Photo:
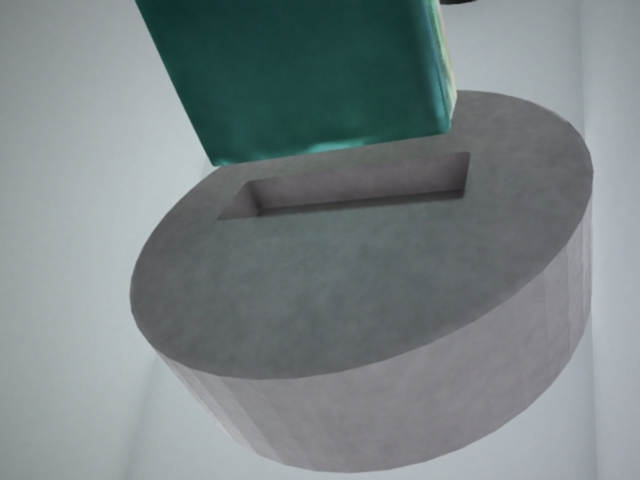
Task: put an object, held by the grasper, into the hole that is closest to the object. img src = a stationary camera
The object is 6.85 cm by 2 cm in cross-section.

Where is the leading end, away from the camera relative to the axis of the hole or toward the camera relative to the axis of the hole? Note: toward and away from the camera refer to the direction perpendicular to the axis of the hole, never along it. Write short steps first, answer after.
Leading end at (327, 136), hole at (334, 188)
Gap along the axis ≈ 10.5 mm
Pushed straight in, it lands at (339, 168)
Its miss has a component of 16.4 px away from the camera
Scale that way ≈ 1.63 px/mm
Offset = 16.4 / 1.63 = 10.1 mm
Final answer: away
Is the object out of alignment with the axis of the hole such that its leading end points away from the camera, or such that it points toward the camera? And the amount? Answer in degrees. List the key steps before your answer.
If it were straight, the object would be seen about 68° from end-on
It's seen about 68° from end-on
Its rear end leans 68 - 68 = 0°
Final answer: 0°
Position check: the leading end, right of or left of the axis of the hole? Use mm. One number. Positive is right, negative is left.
3.0
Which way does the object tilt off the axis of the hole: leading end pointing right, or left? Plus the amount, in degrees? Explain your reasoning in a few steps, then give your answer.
Leading end at (327, 136)
30 mm back along its center line: (290, 24)
If it were straight, that would be at (288, 24)
The difference has a component of 1.9 px right
At about 4.18 px/mm, that's 1.9 / 4.18 = 0.5 mm
Its rear end leans asin(0.5 / 30) = 1° that way, so its leading end points left
Final answer: left, 1°
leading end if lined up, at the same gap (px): (322, 154)
